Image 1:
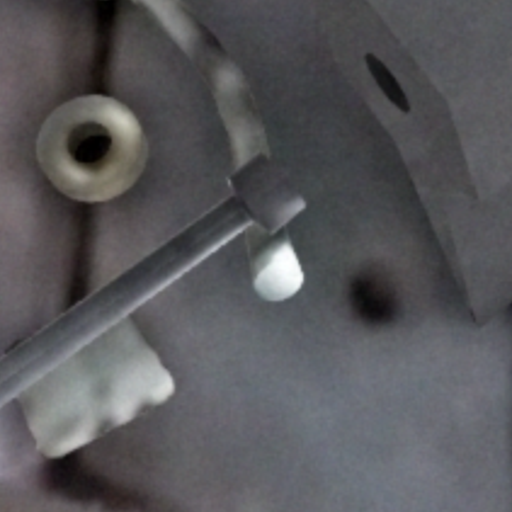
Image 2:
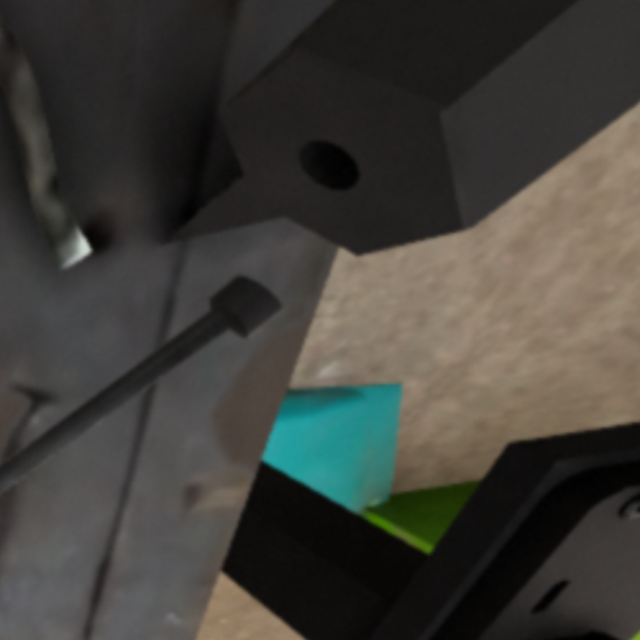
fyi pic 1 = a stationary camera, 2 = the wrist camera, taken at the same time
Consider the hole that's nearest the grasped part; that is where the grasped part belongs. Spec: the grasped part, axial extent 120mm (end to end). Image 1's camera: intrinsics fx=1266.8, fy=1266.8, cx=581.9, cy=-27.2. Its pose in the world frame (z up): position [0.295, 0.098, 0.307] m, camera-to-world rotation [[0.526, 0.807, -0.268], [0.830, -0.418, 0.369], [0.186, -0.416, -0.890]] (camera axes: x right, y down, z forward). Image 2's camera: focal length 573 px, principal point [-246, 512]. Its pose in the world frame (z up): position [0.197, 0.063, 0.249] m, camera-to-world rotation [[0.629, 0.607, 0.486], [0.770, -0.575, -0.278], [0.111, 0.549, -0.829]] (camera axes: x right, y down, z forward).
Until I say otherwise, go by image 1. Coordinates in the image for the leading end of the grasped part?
[284, 177]
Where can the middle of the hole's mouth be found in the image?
[387, 82]
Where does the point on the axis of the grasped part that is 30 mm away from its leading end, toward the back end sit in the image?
[25, 368]
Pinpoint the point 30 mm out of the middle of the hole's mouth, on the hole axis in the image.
[156, 242]
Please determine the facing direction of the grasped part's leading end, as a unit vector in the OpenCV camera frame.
[0.76, -0.56, 0.33]
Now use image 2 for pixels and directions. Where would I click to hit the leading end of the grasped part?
[259, 292]
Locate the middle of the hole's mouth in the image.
[328, 166]
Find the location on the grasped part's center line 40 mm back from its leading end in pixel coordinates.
[11, 476]
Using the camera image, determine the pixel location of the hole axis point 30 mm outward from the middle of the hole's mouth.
[128, 334]
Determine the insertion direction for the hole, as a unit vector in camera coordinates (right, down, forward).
[0.67, -0.65, -0.34]
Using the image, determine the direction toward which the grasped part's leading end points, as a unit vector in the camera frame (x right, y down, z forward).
[0.68, -0.61, -0.41]
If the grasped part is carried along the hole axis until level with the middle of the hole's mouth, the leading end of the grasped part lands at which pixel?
[384, 191]
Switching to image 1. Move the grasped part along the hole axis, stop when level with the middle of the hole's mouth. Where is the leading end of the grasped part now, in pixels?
[410, 88]
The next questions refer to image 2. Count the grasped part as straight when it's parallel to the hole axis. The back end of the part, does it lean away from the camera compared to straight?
Yes
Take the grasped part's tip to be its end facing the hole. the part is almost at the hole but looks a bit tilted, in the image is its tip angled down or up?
its tip is angled down.
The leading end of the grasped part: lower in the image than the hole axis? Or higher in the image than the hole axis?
lower
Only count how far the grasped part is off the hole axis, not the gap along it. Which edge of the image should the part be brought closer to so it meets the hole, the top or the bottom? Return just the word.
top
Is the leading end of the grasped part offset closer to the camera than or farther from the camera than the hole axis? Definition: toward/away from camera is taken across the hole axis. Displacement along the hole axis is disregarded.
closer
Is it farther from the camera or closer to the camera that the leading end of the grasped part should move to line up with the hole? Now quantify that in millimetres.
farther, 2.5 mm
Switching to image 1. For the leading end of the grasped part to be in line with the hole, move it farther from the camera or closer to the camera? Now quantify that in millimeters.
farther, 7.3 mm
